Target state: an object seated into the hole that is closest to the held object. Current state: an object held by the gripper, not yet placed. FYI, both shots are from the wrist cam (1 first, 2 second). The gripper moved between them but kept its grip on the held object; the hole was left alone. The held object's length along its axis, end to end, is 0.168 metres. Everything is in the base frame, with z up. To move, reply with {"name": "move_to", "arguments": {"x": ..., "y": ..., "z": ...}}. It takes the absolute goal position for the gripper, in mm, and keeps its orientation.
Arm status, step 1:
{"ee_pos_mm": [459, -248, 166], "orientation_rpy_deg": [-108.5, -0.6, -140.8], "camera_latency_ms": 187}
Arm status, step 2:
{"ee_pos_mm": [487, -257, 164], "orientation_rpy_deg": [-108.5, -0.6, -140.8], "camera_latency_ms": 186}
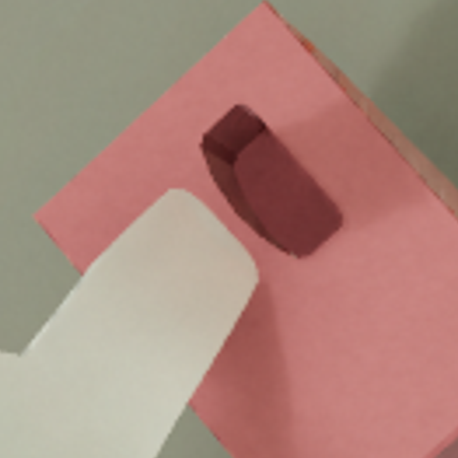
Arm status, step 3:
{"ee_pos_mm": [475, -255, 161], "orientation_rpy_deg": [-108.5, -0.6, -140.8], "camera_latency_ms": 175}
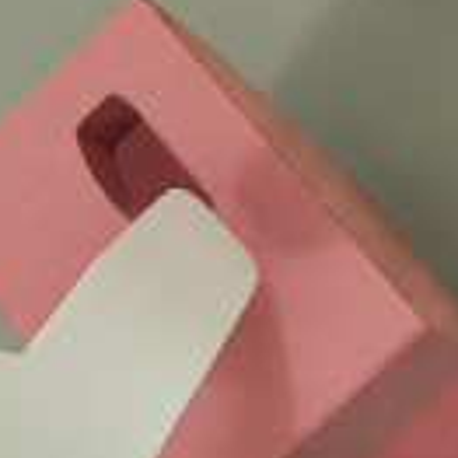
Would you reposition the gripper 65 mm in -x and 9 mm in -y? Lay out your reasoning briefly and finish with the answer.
Now at [475, -255, 161]
Move by [-65, -9, 0]
x: 475 - 65 = 410
y: -255 - 9 = -264
z: 161 + 0 = 161
So: {"name": "move_to", "arguments": {"x": 410, "y": -264, "z": 161}}
